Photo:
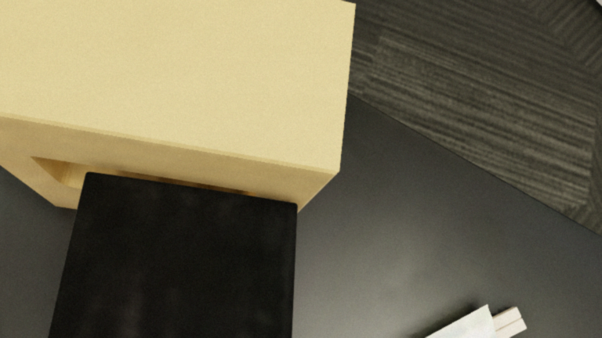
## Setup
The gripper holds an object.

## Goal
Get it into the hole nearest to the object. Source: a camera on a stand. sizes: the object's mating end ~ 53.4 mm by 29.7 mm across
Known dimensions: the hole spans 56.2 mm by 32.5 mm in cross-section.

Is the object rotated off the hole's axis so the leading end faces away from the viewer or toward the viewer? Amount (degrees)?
Away, 7°
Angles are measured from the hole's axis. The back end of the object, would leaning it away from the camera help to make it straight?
Yes
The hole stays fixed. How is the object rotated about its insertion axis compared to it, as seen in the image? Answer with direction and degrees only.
clockwise 5 degrees
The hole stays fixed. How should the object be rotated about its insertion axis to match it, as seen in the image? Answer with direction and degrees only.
counterclockwise 5 degrees
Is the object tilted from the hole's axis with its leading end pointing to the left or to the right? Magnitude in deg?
Left, 2°
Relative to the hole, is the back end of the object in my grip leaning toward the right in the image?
Yes
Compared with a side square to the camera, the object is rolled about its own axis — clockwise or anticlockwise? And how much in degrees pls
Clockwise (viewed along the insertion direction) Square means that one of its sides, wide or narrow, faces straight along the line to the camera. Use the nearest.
Clockwise, 3°
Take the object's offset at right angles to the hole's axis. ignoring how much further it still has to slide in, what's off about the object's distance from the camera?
it's too close
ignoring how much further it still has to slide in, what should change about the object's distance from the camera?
make it farther
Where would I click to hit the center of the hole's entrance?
[152, 189]
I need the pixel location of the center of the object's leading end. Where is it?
[192, 203]
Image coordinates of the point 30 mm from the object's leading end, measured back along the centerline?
[177, 314]
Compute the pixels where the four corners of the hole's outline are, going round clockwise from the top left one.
[28, 155], [256, 192], [245, 215], [63, 187]
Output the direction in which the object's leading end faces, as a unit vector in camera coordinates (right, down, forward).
[0.04, -0.92, 0.40]
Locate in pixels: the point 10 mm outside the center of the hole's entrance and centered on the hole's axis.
[144, 224]
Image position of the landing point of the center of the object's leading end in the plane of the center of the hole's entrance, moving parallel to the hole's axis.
[194, 194]
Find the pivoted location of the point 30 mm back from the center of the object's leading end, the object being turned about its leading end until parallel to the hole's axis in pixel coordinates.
[171, 314]
